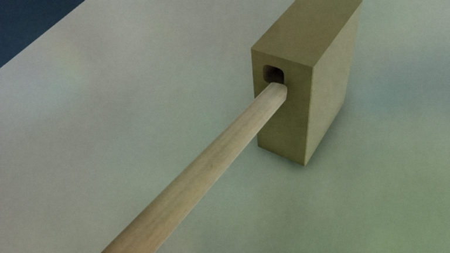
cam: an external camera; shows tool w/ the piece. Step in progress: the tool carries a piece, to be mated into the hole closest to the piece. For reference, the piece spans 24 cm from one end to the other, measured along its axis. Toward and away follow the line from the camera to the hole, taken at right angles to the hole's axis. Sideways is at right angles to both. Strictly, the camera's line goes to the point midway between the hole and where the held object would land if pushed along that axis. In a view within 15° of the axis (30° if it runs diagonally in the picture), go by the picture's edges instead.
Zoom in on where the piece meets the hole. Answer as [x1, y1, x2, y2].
[240, 50, 340, 150]
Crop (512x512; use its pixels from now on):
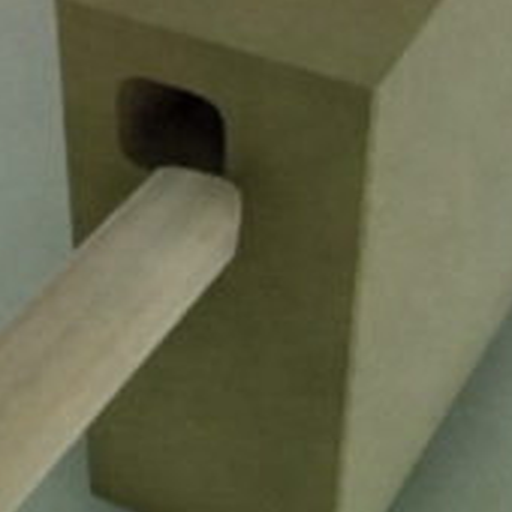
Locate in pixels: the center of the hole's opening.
[169, 133]
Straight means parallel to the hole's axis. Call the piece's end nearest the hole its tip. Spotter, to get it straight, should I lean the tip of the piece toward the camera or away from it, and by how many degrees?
Toward the camera, 17°
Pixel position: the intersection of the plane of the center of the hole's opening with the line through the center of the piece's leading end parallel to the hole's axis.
[217, 185]
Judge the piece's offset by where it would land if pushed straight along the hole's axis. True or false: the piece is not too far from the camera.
False
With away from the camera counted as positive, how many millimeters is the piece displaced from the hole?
1.4 mm
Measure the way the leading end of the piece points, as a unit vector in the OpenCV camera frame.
[0.48, -0.47, 0.74]
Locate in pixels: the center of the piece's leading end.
[195, 213]
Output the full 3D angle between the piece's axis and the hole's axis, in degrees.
18°
